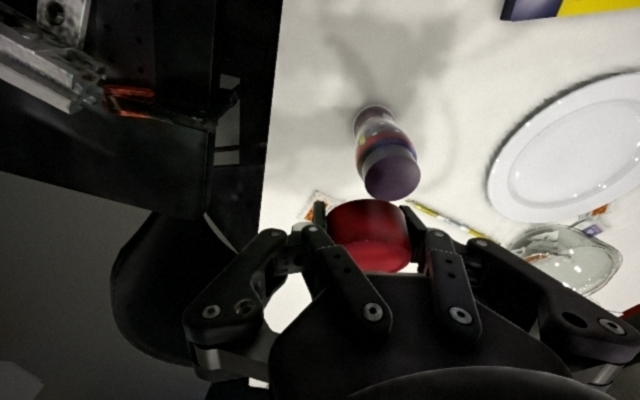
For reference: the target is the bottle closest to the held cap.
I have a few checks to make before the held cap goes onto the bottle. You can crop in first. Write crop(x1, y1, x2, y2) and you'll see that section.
crop(250, 100, 480, 330)
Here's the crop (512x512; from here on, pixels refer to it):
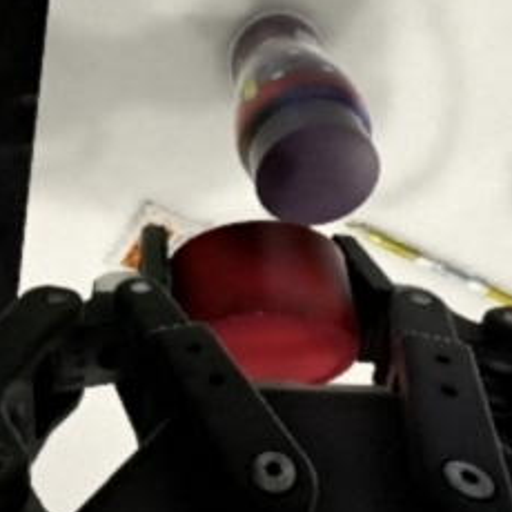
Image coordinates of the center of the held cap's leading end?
(251, 274)
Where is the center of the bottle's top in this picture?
(316, 179)
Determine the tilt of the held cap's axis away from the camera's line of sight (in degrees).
56 deg
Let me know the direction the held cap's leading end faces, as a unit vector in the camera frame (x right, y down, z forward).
[0.05, -0.77, 0.64]
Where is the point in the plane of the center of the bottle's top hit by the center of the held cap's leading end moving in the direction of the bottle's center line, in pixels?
(239, 196)
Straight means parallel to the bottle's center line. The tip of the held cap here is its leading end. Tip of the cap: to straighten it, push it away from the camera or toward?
Away
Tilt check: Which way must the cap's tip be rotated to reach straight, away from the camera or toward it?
The tip must be rotated 11° away from the camera.
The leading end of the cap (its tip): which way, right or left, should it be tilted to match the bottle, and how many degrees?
Left, 5°
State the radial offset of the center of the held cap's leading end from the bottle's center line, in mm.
26.8 mm
